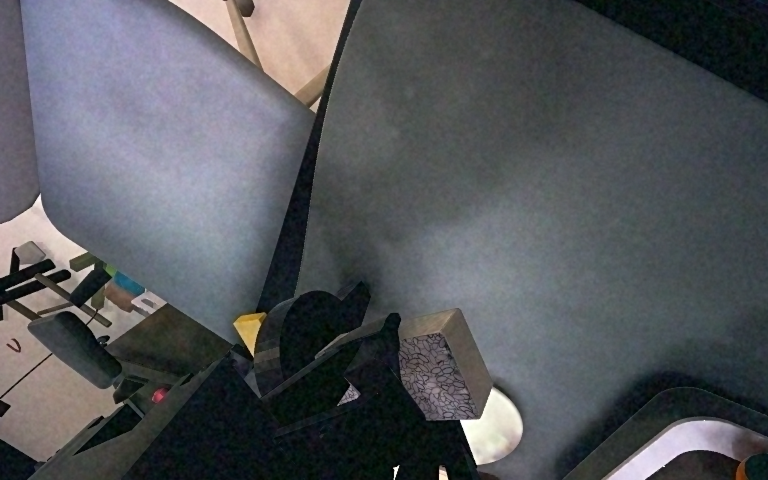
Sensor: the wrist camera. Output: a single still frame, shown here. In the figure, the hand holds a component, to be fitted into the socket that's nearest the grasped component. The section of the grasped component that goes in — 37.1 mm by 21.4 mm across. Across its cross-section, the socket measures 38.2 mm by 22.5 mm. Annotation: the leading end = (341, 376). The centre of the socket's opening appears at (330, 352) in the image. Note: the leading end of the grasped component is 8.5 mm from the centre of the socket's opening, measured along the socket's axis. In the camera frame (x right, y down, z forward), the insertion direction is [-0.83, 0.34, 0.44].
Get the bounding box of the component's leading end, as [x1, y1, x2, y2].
[312, 334, 367, 422]
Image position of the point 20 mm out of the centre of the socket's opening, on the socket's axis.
(359, 345)
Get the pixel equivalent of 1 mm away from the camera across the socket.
1.2
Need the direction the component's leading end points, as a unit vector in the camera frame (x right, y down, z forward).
[-0.77, 0.31, 0.56]
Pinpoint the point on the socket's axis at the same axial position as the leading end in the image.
(342, 349)
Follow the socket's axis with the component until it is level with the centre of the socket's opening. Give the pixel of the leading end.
(329, 379)
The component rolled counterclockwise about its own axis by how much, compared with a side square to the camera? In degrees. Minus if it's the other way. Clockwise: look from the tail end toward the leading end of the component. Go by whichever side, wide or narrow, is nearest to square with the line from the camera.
29
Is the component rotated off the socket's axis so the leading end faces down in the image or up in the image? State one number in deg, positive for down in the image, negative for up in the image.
-3
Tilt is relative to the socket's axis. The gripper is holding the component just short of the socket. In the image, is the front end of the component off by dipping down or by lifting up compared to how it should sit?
up
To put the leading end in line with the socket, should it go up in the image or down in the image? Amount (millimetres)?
up, 13.3 mm
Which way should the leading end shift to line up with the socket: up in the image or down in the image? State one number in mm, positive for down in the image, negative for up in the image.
-13.3
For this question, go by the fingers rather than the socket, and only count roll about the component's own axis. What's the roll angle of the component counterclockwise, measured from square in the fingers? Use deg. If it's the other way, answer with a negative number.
-14
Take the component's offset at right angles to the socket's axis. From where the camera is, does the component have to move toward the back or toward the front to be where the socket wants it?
back
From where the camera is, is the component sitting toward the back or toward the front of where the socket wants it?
front
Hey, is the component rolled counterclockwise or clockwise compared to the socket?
clockwise
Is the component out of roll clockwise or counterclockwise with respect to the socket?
clockwise
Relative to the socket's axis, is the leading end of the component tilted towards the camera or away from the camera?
away
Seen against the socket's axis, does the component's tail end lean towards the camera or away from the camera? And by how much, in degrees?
towards, 7°
